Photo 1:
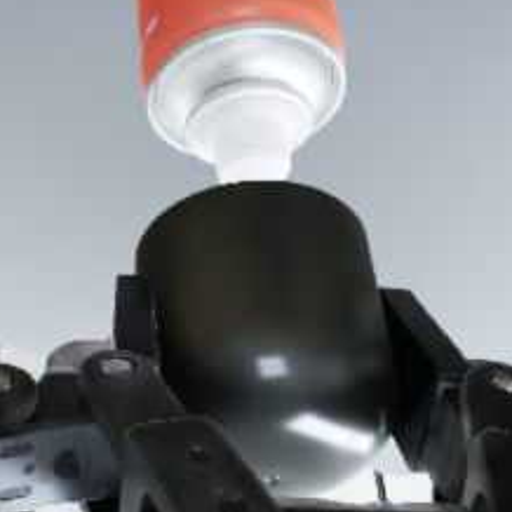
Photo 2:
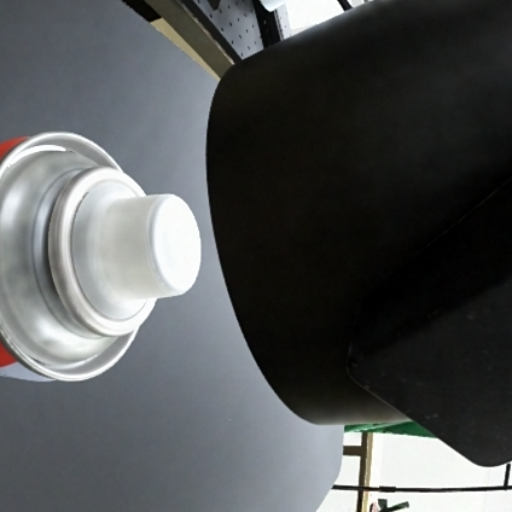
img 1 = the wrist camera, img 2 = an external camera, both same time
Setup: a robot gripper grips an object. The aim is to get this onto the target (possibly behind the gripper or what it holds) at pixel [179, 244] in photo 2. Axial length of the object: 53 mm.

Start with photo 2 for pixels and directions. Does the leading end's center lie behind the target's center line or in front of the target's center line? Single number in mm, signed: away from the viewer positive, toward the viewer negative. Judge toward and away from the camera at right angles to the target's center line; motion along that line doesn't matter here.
-4.7

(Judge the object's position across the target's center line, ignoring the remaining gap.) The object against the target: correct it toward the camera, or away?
away

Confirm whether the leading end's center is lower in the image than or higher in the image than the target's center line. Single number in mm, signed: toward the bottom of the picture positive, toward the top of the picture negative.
0.8

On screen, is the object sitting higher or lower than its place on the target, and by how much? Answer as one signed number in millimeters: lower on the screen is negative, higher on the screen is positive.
-0.8 mm

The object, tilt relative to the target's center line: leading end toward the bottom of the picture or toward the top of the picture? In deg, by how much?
7.2 deg down

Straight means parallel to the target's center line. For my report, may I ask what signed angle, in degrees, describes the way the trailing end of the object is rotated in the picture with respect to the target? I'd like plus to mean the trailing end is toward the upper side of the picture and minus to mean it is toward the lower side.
+7.2°

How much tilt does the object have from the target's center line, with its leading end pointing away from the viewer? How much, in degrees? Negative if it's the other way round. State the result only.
9.8

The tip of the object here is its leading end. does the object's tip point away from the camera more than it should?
yes
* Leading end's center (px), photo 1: x=249, y=262
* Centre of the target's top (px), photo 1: x=254, y=174
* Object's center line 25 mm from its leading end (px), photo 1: x=258, y=354
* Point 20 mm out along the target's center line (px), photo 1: x=263, y=246
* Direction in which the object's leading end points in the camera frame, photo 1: [0.03, -0.79, 0.61]
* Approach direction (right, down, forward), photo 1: [-0.03, -0.90, 0.44]
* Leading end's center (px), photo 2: x=318, y=234
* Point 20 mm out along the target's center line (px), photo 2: x=291, y=231
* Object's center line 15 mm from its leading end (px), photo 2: x=419, y=208
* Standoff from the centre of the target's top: 25.3 mm
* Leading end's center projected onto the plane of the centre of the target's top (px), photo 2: x=166, y=250
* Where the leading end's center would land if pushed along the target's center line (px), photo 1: x=238, y=169

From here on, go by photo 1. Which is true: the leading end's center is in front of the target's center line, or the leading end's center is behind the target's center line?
In front

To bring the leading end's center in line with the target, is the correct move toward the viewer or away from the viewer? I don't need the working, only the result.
Away
